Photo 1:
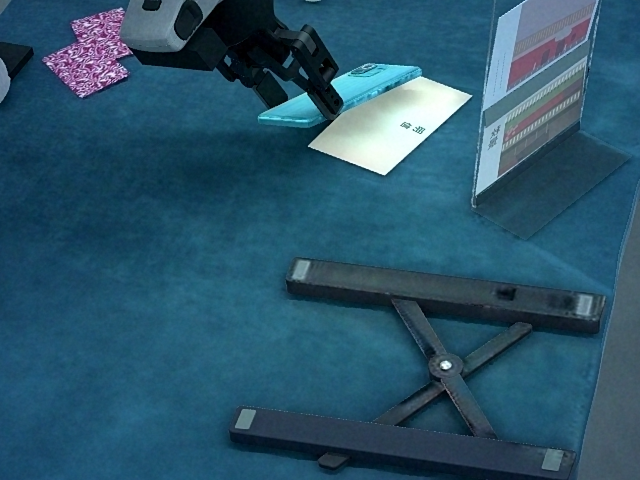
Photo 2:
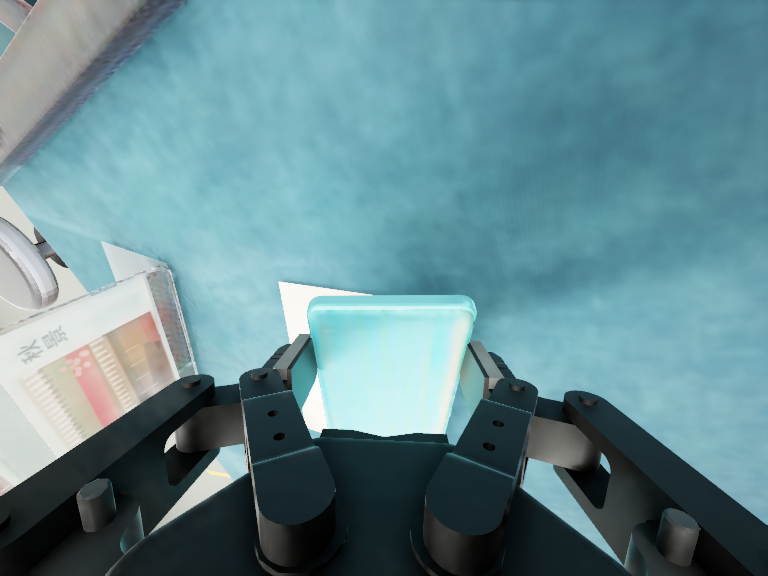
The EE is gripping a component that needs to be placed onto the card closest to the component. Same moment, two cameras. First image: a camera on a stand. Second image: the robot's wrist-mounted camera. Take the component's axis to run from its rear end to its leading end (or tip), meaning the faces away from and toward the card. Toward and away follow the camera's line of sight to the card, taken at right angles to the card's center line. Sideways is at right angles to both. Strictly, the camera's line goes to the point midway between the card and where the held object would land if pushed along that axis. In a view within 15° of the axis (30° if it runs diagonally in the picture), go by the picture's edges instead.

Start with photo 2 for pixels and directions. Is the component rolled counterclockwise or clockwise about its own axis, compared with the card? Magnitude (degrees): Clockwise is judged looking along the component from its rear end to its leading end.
Clockwise, 4.1 degrees

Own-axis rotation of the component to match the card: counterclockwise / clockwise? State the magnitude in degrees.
Counterclockwise, 4.1 degrees

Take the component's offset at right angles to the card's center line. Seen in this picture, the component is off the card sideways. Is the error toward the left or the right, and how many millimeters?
Toward the right, 22.7 mm

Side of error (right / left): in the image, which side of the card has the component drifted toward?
Right

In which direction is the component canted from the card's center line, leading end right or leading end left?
Left

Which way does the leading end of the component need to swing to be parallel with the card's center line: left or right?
Right

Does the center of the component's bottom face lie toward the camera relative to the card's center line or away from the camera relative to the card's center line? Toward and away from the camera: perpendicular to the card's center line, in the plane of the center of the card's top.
Toward

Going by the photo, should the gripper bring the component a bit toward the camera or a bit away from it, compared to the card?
A bit away from the camera, 36.1 mm.

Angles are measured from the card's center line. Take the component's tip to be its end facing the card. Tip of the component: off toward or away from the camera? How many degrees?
Toward, 5.7°

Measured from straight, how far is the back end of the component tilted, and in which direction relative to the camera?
5.7°, away from the camera

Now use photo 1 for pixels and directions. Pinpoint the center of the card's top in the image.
x=389, y=119

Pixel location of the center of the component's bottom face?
x=341, y=98

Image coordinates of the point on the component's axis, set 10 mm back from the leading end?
x=339, y=88

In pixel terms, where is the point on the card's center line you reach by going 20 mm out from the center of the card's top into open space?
x=388, y=102

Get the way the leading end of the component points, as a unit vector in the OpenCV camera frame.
[0.18, 0.92, 0.35]

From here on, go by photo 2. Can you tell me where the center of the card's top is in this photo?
x=350, y=379

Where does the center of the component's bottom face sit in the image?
x=384, y=396

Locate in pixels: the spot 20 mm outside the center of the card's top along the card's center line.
x=337, y=402

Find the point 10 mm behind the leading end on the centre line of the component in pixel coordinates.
x=383, y=414

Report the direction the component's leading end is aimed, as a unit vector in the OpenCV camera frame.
[0.04, -0.68, 0.73]

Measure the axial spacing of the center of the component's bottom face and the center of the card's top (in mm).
27.0 mm

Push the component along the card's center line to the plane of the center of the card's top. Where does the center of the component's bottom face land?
x=399, y=363

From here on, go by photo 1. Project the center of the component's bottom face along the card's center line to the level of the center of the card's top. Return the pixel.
x=343, y=121

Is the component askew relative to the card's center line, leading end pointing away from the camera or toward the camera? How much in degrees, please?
Toward, 20.7 degrees

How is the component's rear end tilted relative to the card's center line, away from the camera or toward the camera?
Away
